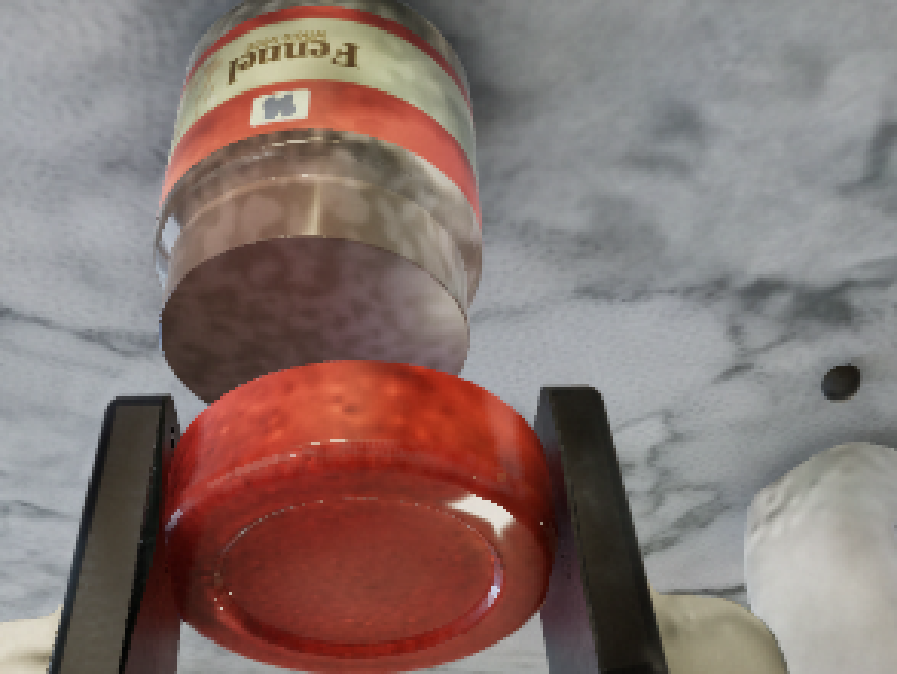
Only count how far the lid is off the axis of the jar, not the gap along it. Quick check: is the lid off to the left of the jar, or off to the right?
It's off to the right.
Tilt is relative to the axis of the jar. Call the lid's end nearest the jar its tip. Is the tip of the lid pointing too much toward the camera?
No
